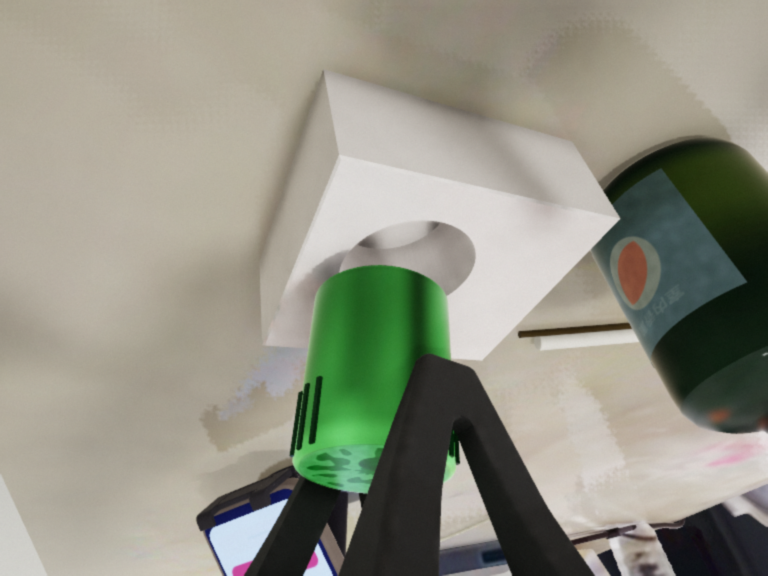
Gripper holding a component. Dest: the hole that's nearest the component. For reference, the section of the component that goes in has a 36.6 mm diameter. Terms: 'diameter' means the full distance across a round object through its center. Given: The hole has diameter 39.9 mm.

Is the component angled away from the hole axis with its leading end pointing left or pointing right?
Right
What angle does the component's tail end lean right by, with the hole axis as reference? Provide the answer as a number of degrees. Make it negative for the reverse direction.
-11.6
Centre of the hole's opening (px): (408, 270)
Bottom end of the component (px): (381, 306)
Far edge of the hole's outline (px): (415, 308)
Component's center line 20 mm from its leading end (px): (378, 371)
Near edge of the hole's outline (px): (399, 223)
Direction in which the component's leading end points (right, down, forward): [0.03, -0.80, 0.60]
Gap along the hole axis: 10.7 mm
